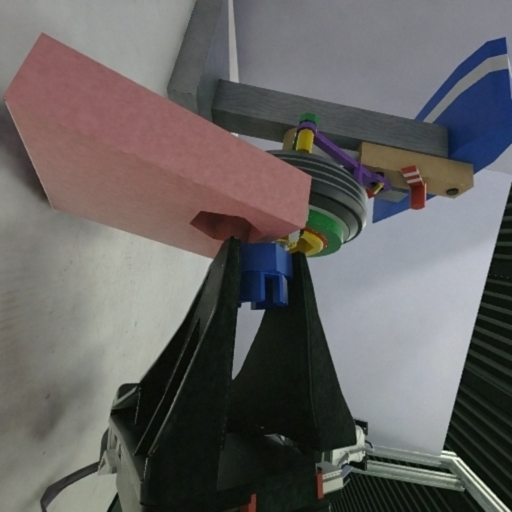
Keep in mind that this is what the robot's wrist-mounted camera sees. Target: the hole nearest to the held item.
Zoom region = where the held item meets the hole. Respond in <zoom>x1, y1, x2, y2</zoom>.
<zoom>160, 140, 400, 380</zoom>
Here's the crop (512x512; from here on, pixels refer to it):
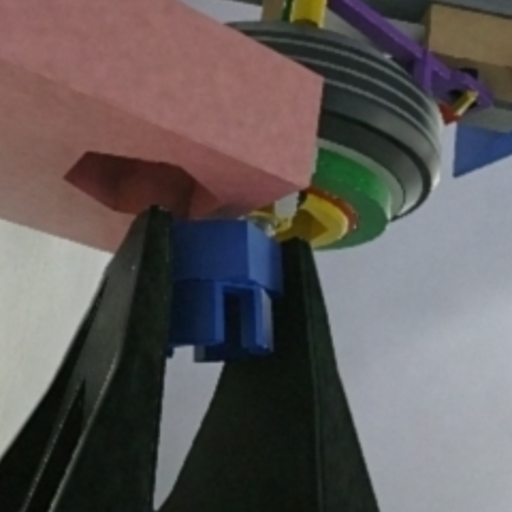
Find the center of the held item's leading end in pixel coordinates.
(205, 244)
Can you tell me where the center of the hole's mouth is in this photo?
(142, 190)
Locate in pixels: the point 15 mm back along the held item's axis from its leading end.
(206, 311)
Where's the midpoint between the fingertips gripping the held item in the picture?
(205, 248)
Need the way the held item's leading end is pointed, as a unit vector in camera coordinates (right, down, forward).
[-0.01, -0.94, 0.33]
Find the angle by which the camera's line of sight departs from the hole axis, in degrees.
68
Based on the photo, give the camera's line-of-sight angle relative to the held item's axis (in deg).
70
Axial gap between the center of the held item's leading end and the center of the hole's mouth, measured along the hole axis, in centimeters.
0.71 cm
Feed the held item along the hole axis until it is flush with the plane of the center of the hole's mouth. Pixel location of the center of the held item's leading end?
(210, 214)
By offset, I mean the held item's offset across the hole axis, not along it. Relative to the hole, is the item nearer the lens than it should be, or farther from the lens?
Farther
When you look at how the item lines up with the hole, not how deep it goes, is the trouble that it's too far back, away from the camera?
Yes
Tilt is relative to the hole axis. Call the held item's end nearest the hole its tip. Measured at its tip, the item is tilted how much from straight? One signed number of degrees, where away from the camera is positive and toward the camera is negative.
+2°
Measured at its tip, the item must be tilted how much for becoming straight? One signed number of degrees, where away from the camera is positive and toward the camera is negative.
-2°
